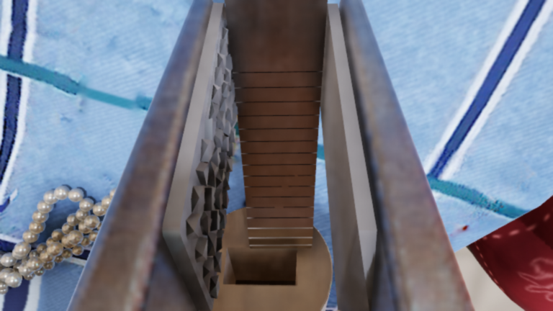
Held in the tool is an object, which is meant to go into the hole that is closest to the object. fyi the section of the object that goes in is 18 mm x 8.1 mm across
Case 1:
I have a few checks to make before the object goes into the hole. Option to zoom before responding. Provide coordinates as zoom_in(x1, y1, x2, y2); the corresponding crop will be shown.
zoom_in(170, 31, 450, 311)
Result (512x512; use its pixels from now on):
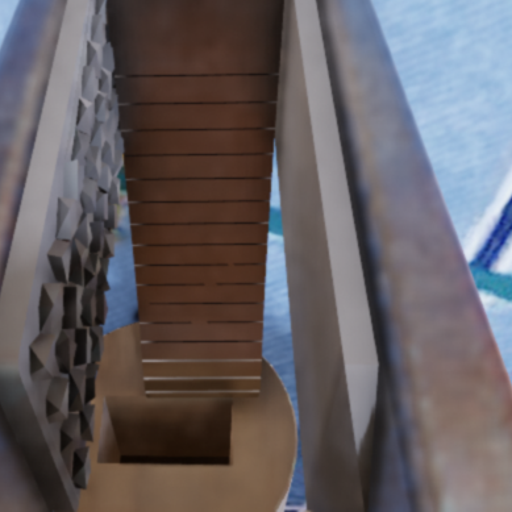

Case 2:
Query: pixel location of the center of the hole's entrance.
(166, 429)

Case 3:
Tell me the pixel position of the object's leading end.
(202, 391)

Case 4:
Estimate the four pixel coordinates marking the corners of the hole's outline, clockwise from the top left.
(104, 395), (232, 397), (233, 465), (96, 463)

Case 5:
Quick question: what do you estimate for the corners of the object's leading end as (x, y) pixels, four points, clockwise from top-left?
(148, 380), (256, 379), (258, 402), (147, 402)

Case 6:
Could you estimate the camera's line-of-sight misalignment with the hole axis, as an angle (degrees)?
22

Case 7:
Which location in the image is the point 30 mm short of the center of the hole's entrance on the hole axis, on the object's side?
(154, 336)

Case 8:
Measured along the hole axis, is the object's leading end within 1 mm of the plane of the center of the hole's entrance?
Yes

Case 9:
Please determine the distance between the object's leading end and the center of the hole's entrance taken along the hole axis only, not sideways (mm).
0.1

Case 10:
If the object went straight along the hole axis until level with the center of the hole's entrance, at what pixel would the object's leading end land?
(202, 391)

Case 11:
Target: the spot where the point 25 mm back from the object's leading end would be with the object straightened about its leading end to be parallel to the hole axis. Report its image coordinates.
(200, 312)

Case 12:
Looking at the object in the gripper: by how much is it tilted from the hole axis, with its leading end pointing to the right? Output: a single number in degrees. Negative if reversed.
-1

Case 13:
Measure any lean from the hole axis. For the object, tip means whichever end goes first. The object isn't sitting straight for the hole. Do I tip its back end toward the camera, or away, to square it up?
Toward

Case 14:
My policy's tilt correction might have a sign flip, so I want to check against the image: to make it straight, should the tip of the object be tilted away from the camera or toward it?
The tip should be tilted away from the camera.

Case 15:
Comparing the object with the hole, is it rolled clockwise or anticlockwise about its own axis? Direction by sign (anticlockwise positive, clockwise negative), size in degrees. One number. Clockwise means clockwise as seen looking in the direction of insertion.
+1

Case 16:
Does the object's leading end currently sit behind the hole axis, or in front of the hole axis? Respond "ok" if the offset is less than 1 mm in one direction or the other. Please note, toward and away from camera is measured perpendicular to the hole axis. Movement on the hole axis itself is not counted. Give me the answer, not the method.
Behind
